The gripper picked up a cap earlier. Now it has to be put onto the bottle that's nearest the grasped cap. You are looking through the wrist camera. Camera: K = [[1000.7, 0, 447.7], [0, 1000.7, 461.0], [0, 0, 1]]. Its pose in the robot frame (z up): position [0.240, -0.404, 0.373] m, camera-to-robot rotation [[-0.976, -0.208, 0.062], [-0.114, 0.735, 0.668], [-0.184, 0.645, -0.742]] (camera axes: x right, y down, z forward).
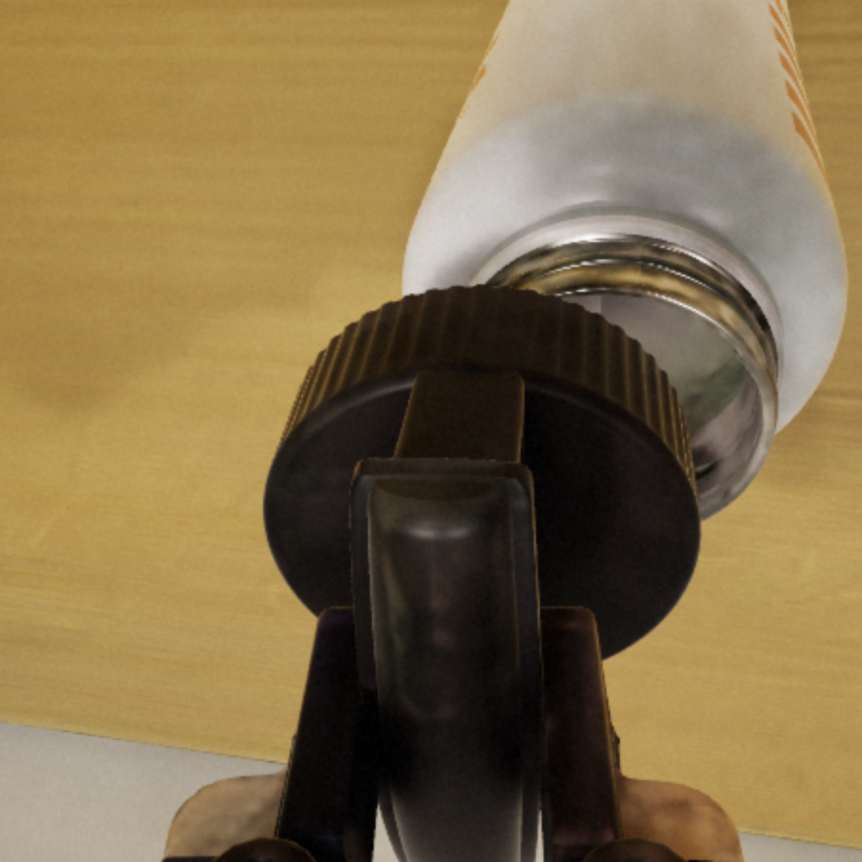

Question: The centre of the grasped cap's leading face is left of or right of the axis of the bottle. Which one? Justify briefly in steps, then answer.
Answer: Leading end at (487, 454), bottle at (605, 427)
Gap along the axis ≈ 13.0 mm
Pushed straight on, it lands at (498, 408)
Its miss has a component of 108.1 px left
Scale that way ≈ 5.55 px/mm
Offset = 108.1 / 5.55 = 19.5 mm
Answer: left

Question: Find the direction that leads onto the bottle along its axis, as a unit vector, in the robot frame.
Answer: [0.00, 0.00, -1.00]

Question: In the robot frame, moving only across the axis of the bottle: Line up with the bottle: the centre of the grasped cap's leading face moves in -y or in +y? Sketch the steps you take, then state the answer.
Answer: Move right ≈ 19.5 mm, along [-1.00, -0.05, 0.00]
Move away from the camera ≈ 0.1 mm, along [-0.05, 1.00, 0.00]
y: 19.5 × -0.05 + 0.1 × 1.0 = -0.9 mm
Answer: -y

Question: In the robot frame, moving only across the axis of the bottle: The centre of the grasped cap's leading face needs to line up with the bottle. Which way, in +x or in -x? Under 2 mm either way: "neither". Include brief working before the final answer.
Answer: Move right ≈ 19.5 mm, along [-1.00, -0.05, 0.00]
Move away from the camera ≈ 0.1 mm, along [-0.05, 1.00, 0.00]
x: 19.5 × -1.0 + 0.1 × -0.05 = -19.5 mm
Answer: -x

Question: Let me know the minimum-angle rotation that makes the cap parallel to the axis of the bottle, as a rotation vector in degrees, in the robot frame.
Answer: [-1, 5, 0]

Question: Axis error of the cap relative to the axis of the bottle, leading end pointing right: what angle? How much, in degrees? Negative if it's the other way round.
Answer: -5

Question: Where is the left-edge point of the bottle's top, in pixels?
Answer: (444, 399)

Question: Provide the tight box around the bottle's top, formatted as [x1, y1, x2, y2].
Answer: [446, 286, 773, 543]

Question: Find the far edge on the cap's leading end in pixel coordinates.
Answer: (470, 586)

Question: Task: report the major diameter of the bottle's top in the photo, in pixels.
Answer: 329 px

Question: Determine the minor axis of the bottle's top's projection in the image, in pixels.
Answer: 255 px

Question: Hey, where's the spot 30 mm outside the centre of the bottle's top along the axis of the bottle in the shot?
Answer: (592, 544)

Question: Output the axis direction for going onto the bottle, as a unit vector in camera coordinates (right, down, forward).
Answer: [0.18, -0.65, 0.74]

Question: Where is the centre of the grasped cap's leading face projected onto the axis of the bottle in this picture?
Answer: (599, 474)

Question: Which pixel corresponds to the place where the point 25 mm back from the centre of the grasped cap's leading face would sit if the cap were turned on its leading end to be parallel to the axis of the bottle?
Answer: (462, 558)
